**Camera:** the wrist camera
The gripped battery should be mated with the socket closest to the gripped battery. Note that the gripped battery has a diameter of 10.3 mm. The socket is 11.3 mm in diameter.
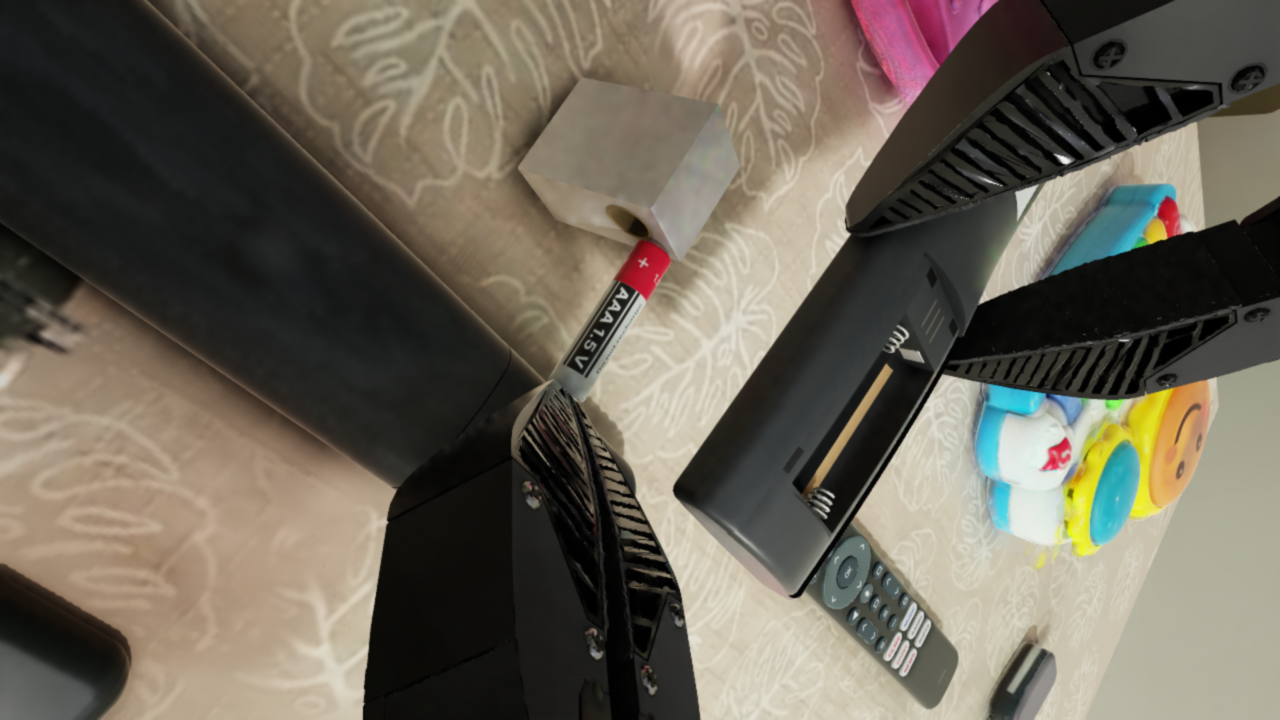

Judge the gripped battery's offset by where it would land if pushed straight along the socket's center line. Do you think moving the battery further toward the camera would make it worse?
No
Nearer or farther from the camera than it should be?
farther
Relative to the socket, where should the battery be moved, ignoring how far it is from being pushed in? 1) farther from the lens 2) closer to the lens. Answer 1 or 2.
2
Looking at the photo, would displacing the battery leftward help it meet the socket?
Yes
